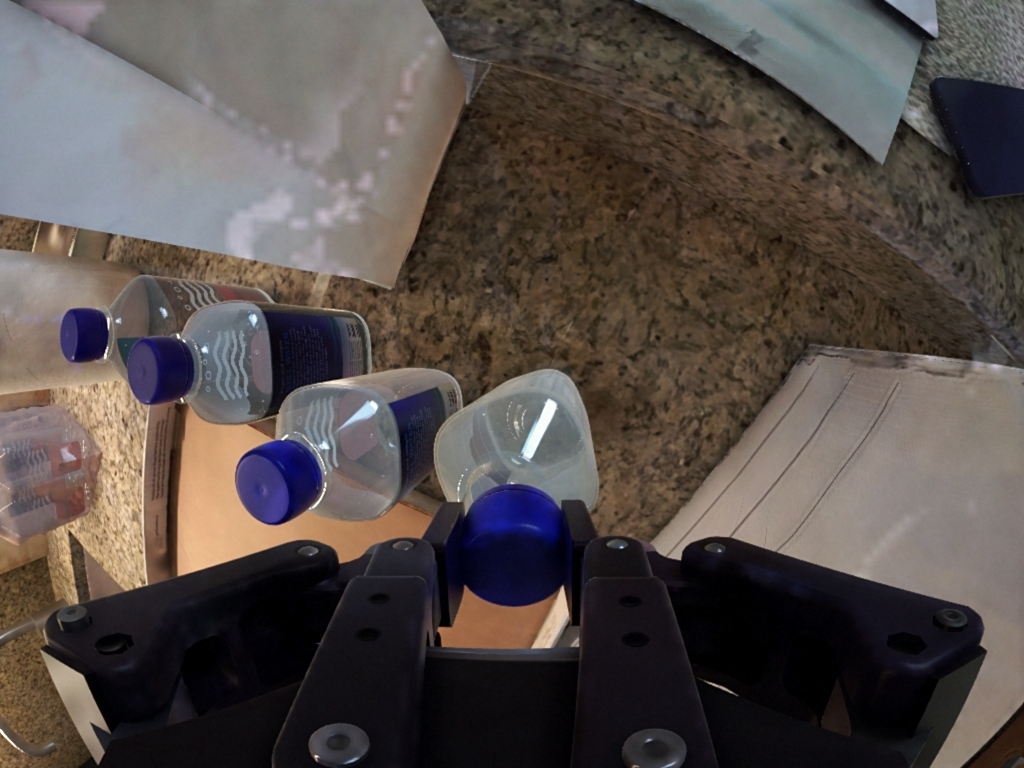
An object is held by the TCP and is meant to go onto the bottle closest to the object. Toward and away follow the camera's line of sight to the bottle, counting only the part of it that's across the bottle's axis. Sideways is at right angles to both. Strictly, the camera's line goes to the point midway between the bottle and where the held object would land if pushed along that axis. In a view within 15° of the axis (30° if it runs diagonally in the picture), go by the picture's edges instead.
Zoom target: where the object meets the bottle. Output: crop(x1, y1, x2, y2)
crop(440, 400, 640, 600)
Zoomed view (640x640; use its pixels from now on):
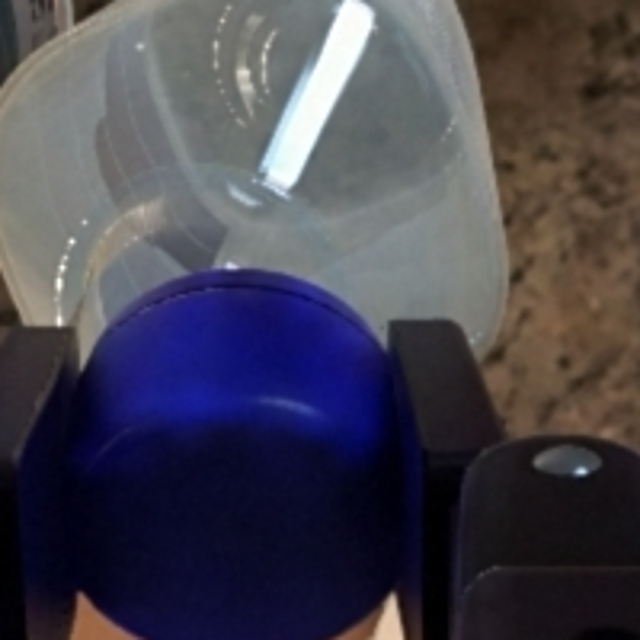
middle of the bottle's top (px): (172, 376)
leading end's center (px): (238, 395)
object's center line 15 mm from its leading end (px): (236, 497)
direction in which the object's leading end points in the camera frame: [0.02, -0.30, 0.95]
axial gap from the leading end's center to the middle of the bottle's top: 5 mm
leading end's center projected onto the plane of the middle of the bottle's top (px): (245, 374)
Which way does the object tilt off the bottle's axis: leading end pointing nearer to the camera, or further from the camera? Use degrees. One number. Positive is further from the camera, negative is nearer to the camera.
-9
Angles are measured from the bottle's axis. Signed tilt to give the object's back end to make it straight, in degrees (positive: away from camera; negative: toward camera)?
-9°
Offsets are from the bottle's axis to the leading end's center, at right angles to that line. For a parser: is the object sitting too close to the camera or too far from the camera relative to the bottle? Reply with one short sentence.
It is too close to the camera.
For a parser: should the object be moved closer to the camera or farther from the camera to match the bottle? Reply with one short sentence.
It should be moved farther from the camera.
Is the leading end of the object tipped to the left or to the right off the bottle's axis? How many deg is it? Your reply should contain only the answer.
left, 10°
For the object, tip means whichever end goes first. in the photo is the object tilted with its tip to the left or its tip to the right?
left
